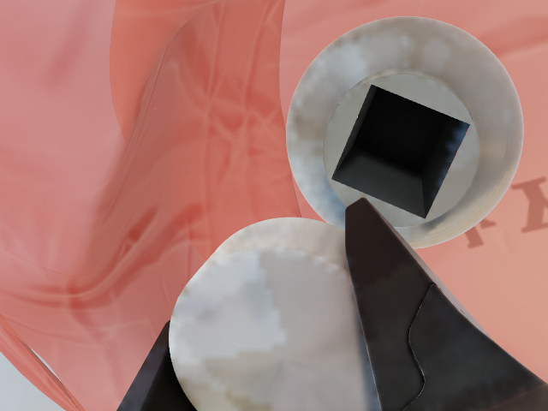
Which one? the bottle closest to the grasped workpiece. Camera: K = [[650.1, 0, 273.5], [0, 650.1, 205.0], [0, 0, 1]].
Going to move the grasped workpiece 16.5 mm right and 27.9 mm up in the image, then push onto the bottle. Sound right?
Not yet. Tilt the grasped workpiece's tail end 2 degrees right and 5 degrees up in the image, pivoting on its leading end. Then make that move, and guide it straight on.
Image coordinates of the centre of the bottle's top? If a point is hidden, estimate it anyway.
(398, 152)
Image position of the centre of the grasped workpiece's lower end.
(298, 318)
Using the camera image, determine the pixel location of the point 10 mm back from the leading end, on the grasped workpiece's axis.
(286, 346)
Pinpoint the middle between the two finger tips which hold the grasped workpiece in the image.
(271, 283)
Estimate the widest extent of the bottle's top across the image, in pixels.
157
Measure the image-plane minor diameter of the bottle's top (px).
151
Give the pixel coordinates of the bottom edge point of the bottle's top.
(395, 227)
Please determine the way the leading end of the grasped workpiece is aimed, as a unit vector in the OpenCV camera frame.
[0.24, -0.31, 0.92]
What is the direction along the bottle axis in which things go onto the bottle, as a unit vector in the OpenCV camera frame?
[0.20, -0.22, 0.95]
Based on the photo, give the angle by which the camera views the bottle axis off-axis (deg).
8
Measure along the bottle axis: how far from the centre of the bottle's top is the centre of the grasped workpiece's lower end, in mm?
Can't tell exactly when looking along the axis: about 20 to 35 mm. A side view would settle it.
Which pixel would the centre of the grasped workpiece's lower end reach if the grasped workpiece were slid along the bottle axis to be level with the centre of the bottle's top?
(315, 278)
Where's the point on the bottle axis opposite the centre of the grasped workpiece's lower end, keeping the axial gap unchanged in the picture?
(395, 172)
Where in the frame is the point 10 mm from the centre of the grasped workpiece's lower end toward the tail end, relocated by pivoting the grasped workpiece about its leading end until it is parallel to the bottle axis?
(288, 341)
